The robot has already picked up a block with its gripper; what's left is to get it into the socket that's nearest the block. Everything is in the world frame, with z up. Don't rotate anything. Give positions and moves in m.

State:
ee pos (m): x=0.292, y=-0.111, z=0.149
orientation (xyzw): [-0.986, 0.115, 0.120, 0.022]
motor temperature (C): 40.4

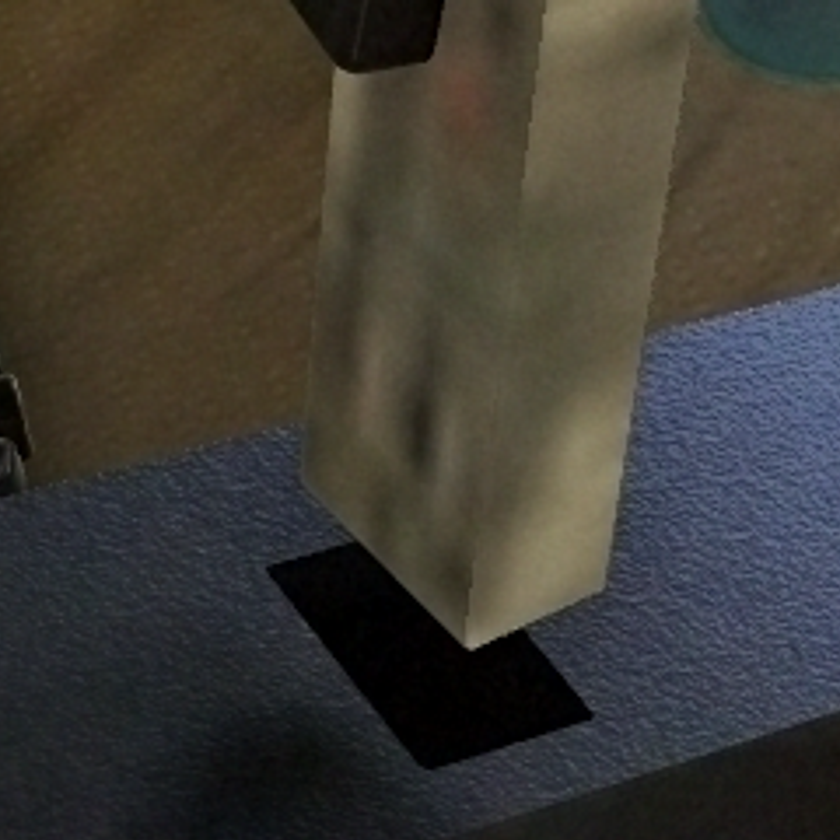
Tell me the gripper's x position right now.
0.292 m

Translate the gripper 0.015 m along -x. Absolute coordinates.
x=0.277, y=-0.111, z=0.149
